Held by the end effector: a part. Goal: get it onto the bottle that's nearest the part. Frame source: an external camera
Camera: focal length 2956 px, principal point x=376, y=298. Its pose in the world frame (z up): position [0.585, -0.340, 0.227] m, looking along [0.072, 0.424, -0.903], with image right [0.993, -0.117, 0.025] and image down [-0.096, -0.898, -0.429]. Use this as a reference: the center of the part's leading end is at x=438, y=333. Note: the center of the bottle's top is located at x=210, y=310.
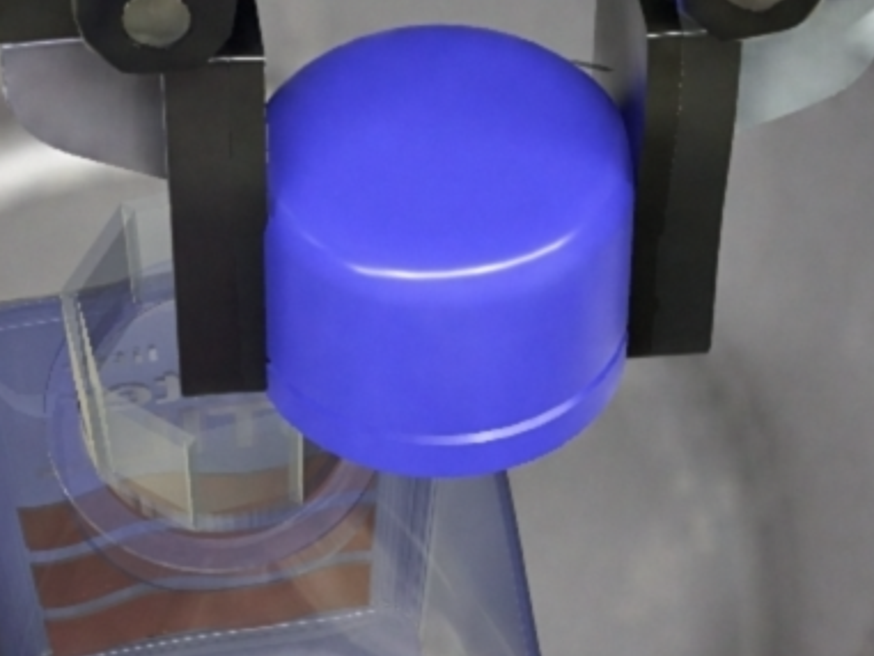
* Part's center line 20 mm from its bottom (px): x=440, y=159
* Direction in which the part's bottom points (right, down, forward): [0.01, 0.69, 0.72]
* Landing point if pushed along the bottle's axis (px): x=435, y=371
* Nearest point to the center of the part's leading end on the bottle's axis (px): x=207, y=270

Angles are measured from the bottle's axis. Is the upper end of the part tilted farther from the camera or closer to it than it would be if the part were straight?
farther

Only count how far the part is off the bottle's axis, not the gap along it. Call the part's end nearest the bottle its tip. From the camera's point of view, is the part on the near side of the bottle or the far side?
The near side.

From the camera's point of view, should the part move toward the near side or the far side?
Toward the far side.

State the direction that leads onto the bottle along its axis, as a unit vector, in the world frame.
[0.00, 0.00, -1.00]

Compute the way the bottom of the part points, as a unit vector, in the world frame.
[-0.01, -0.32, -0.95]

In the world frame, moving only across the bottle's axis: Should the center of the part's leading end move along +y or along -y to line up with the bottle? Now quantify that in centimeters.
+y, 0.78 cm

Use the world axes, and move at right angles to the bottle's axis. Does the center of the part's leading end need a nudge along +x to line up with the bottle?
No

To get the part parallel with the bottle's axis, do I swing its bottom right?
No

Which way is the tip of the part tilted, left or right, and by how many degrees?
Right, 2 degrees
